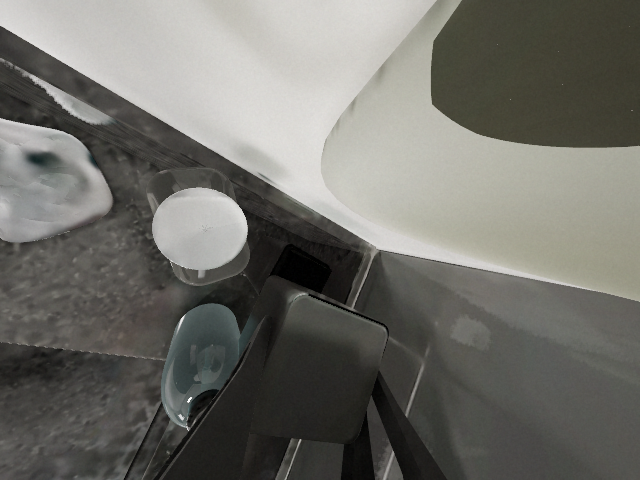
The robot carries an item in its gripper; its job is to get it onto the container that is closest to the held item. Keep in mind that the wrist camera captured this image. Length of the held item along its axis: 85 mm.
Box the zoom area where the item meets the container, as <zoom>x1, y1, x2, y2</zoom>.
<zoom>140, 200, 400, 460</zoom>
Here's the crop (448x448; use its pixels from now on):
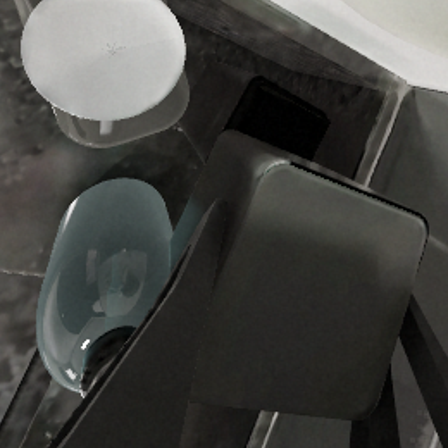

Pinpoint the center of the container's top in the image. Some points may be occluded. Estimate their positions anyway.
[277, 143]

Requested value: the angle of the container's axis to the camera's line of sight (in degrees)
30 deg

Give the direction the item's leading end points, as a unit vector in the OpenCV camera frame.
[-0.40, 0.06, 0.92]

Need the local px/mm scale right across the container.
1.5

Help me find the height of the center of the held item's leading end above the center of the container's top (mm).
30.5 mm

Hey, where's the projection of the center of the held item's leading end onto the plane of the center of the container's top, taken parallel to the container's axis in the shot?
[237, 184]

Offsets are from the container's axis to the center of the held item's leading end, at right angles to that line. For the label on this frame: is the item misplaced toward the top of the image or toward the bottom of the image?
Bottom

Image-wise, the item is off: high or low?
Low

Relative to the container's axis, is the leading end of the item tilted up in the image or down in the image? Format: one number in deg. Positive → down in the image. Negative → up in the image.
9

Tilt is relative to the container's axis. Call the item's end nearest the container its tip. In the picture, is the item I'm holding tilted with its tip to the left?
No

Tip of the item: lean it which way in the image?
Left

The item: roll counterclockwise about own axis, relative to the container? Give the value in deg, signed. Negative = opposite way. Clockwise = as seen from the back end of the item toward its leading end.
3

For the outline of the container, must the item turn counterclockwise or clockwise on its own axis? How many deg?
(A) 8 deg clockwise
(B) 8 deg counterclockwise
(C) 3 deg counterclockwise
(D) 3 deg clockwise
D
